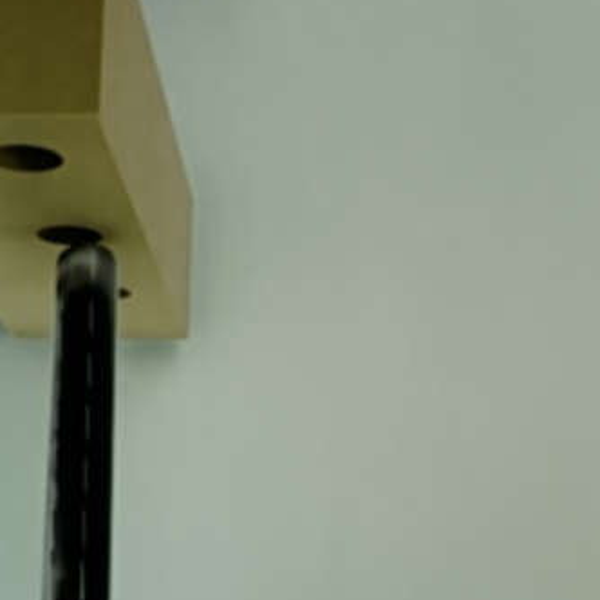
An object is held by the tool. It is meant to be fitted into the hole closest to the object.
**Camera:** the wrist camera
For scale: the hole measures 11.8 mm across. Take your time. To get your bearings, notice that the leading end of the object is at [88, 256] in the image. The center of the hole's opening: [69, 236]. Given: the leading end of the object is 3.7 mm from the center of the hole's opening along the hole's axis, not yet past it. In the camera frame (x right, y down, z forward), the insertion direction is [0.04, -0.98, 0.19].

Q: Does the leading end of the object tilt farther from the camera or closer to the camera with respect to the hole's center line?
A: Farther

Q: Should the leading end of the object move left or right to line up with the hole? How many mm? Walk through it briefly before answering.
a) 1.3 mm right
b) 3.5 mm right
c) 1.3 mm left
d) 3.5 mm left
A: Leading end at [88, 256], hole at [69, 236]
Gap along the axis ≈ 3.7 mm
Pushed straight in, it lands at [88, 236]
Its miss has a component of 19.6 px right
Scale that way ≈ 5.63 px/mm
Offset = 19.6 / 5.63 = 3.5 mm
Final answer: d

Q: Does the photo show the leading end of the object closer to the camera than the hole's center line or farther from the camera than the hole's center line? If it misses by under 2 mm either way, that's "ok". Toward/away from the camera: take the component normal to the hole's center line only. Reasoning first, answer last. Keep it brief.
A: Leading end at [88, 256], hole at [69, 236]
Gap along the axis ≈ 3.7 mm
Pushed straight in, it lands at [88, 236]
Its miss has a component of 0.6 px closer to the camera
Scale that way ≈ 1.64 px/mm
Offset = 0.6 / 1.64 = 0.4 mm
Final answer: ok

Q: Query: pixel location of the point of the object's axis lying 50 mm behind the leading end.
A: [79, 513]

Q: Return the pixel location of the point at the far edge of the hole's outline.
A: [69, 245]

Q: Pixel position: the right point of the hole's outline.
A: [102, 237]

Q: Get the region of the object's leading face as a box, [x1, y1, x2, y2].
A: [57, 238, 118, 273]

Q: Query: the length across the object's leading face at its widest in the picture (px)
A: 61 px

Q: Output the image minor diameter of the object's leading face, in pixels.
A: 35 px

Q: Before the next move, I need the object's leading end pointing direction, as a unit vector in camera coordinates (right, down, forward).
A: [0.01, -0.86, 0.50]

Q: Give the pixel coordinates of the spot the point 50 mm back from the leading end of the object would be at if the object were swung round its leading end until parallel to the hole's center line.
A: [75, 539]
